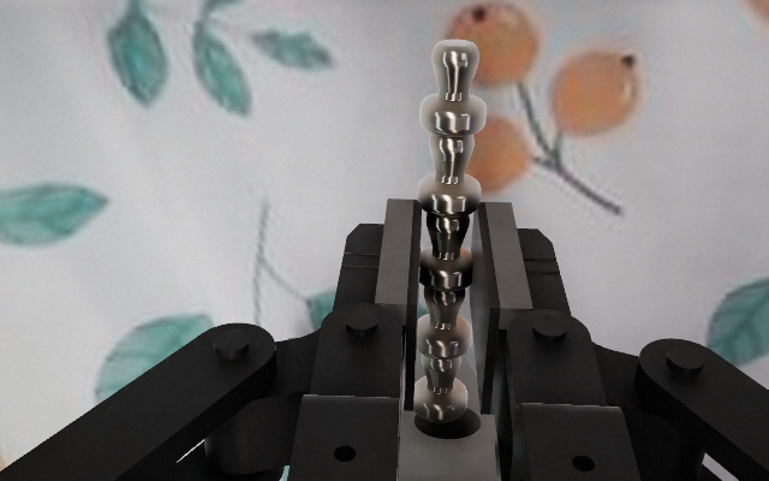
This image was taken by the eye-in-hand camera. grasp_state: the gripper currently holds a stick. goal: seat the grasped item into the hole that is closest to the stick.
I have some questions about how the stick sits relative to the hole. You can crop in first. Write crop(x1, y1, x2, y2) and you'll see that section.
crop(340, 150, 630, 440)
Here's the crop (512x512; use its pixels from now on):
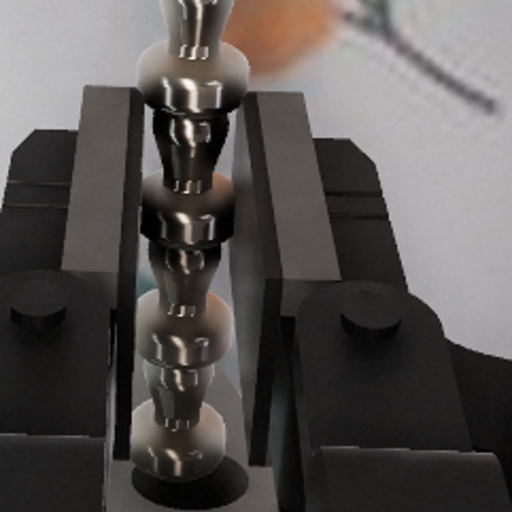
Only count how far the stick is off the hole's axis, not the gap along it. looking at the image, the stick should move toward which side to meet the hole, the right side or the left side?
the right side
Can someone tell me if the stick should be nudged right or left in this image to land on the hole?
It should be nudged right.
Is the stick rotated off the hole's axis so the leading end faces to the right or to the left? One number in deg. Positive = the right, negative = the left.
-1
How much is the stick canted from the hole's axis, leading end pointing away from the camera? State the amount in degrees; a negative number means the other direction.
7
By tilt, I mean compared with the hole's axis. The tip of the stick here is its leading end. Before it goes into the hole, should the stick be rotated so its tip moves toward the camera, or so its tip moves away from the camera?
It should be rotated so its tip moves toward the camera.
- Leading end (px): [174, 456]
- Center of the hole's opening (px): [190, 478]
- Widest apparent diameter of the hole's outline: 118 px
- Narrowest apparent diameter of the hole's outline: 61 px
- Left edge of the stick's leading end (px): [126, 454]
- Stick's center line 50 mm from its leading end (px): [192, 77]
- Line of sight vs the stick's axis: 53°
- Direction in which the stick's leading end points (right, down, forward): [-0.01, 0.90, 0.44]
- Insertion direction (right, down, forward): [0.01, 0.95, 0.32]
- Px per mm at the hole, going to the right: 8.1
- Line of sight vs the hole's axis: 59°
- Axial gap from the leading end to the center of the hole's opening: 3.9 mm
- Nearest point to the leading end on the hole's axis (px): [190, 450]
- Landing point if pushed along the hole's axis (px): [174, 484]
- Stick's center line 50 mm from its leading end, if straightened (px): [181, 58]
